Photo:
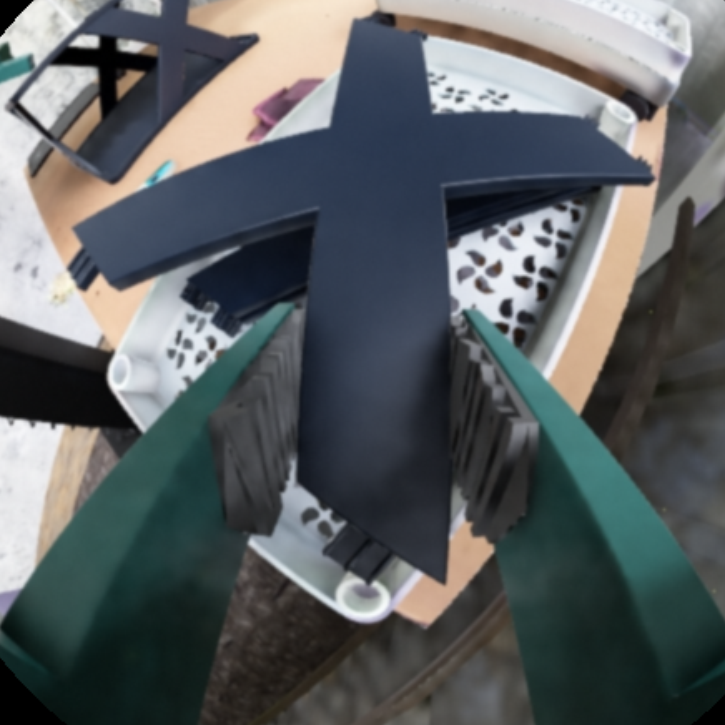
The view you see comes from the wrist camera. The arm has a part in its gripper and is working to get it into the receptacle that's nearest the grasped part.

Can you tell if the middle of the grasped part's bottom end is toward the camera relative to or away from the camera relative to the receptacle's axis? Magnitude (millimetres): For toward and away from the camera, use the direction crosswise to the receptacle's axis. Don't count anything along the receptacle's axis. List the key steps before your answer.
Bottom at (380, 169), receptacle at (386, 198)
Gap along the axis ≈ 35.9 mm
Pushed straight in, it lands at (395, 231)
Its miss has a component of 34.2 px toward the camera
Scale that way ≈ 2.0 px/mm
Offset = 34.2 / 2.0 = 17.1 mm
Answer: toward, 17.1 mm
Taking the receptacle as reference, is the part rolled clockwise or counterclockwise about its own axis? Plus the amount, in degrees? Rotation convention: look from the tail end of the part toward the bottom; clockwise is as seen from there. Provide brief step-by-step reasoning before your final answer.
Across its bottom, its midline runs from (226, 98) to (599, 327)
Matched to the receptacle, that would run from (214, 107) to (605, 309)
So it's rolled about 5° clockwise
Answer: clockwise, 5 degrees
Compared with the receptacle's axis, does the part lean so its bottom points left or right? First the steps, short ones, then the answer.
Bottom at (380, 169)
10 mm back along its center line: (381, 145)
If it were straight, that would be at (374, 145)
The difference has a component of 7.0 px right
At about 3.7 px/mm, that's 7.0 / 3.7 = 1.9 mm
Its tail end leans asin(1.9 / 10) = 11° that way, so its bottom points left
Answer: left
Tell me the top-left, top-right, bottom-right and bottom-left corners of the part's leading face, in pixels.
(66, 257), (364, 23), (650, 177), (414, 603)
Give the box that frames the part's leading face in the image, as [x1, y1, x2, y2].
[66, 23, 650, 603]
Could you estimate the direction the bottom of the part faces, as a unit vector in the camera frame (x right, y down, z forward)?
[-0.03, 0.23, 0.97]
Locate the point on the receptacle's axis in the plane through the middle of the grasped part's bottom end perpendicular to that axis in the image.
(369, 134)
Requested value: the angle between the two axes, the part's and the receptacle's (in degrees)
11 degrees
